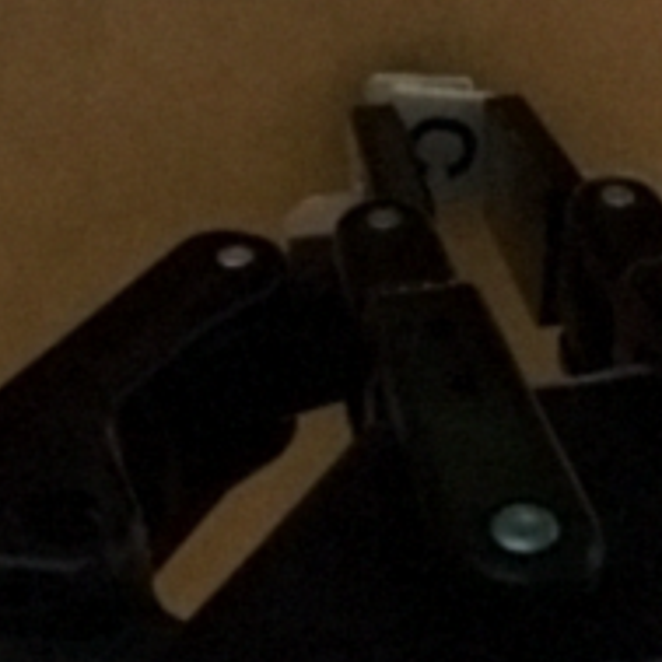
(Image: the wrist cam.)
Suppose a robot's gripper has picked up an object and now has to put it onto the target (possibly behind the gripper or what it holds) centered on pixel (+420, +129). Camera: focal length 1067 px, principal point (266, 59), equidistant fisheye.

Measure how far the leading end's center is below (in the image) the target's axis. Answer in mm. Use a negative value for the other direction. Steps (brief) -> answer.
Leading end at (435, 141), target at (420, 129)
Gap along the axis ≈ 17.4 mm
Pushed straight on, it lands at (421, 128)
Its miss has a component of 0.8 px up in the image
Scale that way ≈ 5.53 px/mm
Offset = 0.8 / 5.53 = 0.1 mm
=> -0.1
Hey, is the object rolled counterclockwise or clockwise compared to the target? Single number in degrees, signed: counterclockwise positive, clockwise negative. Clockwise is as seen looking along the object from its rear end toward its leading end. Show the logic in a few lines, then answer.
Across its leading end, its midline runs from (379, 136) to (490, 147)
Matched to the target, that would run from (378, 140) to (490, 142)
So it's rolled about 5° clockwise
=> -5
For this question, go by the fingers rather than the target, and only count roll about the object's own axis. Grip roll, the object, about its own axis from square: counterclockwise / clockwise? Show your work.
Across its leading end, its midline runs from (379, 136) to (490, 147)
Square in the fingers, that would run from (378, 146) to (491, 137)
So it's rolled about 11° clockwise
=> Clockwise
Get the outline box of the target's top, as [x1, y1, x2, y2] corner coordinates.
[365, 74, 475, 182]
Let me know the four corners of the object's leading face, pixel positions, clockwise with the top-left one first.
(388, 80), (500, 92), (479, 199), (370, 190)
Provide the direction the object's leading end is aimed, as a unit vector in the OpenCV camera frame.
[-0.04, -0.25, 0.97]
